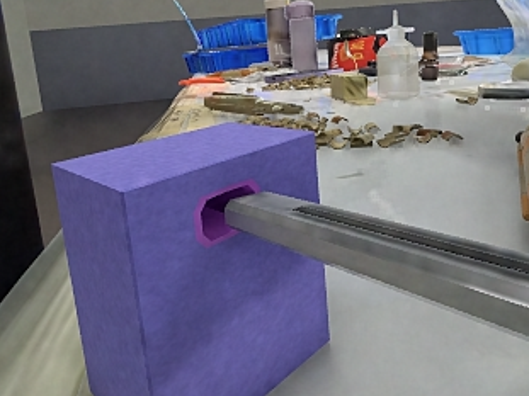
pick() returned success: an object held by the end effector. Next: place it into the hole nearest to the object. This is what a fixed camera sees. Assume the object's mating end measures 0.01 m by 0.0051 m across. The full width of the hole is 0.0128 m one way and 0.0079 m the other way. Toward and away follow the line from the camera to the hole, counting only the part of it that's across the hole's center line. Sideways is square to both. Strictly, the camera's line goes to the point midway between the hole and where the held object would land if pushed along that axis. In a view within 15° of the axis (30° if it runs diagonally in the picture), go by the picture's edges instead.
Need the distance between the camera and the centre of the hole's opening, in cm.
8.4 cm
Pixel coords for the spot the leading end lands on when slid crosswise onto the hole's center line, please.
[249, 218]
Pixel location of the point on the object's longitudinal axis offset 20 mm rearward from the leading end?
[331, 234]
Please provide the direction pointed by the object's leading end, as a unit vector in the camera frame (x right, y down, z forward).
[-0.64, -0.01, 0.77]
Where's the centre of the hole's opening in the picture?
[230, 211]
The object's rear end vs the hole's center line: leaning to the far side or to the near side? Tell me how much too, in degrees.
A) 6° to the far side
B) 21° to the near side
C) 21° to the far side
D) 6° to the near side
D
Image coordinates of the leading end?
[248, 209]
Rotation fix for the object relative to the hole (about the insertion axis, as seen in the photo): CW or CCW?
CCW
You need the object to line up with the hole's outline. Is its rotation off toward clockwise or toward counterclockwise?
It's off toward clockwise.
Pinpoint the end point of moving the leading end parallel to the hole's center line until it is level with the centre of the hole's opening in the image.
[229, 203]
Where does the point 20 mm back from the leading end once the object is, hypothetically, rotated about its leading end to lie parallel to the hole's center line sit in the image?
[339, 237]
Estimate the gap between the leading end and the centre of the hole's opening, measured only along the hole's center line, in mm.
5.5
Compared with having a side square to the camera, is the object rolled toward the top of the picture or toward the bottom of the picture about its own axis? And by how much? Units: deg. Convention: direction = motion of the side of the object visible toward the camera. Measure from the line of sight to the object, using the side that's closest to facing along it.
26° down
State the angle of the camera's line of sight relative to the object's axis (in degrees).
38
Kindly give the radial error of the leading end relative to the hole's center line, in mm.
1.6
